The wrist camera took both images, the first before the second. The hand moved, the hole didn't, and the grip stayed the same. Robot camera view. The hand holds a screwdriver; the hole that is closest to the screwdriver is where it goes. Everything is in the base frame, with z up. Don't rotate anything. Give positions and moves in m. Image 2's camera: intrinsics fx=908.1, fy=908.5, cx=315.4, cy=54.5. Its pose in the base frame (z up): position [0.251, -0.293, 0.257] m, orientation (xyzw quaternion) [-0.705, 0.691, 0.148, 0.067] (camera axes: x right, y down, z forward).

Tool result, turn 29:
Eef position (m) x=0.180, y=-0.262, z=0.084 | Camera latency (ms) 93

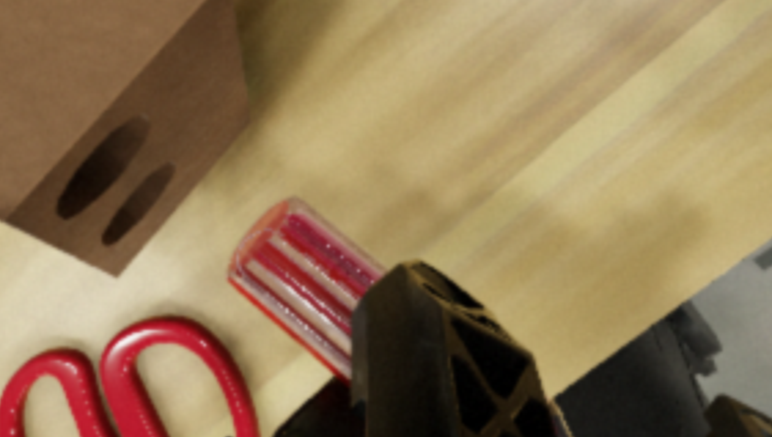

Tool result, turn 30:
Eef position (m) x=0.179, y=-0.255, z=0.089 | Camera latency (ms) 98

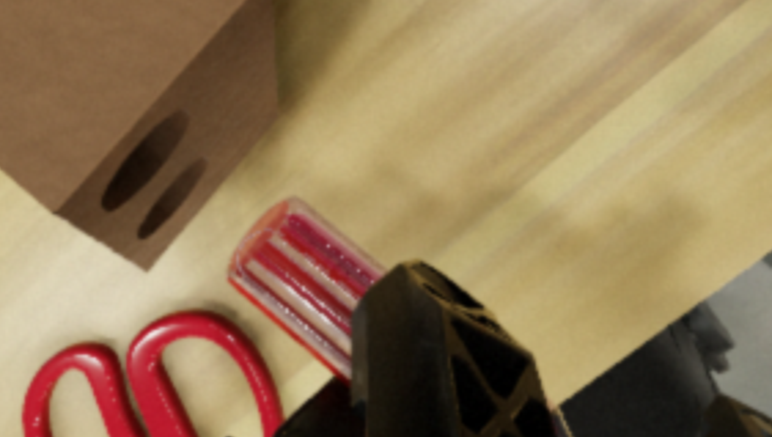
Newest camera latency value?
98 ms
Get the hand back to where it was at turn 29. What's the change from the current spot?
x=0.001, y=-0.007, z=-0.005
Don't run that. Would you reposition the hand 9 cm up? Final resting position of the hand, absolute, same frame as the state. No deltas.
x=0.179, y=-0.255, z=0.179
